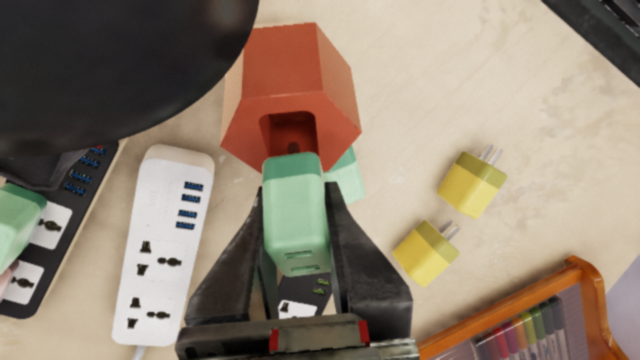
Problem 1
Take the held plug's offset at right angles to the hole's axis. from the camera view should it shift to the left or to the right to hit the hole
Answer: to the left

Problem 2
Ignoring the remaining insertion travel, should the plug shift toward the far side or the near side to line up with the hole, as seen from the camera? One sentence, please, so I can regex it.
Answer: It should shift toward the near side.

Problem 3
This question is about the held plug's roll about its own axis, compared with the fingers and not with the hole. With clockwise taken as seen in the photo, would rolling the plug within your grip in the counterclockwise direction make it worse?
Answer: Yes

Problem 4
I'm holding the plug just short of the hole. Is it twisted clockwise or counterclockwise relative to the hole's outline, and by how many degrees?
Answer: Counterclockwise, 4.9 degrees.

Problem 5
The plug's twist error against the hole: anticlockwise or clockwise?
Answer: The twist error is anticlockwise.

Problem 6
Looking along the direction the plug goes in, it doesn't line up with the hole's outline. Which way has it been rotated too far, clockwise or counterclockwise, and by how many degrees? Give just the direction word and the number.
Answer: counterclockwise 4.9
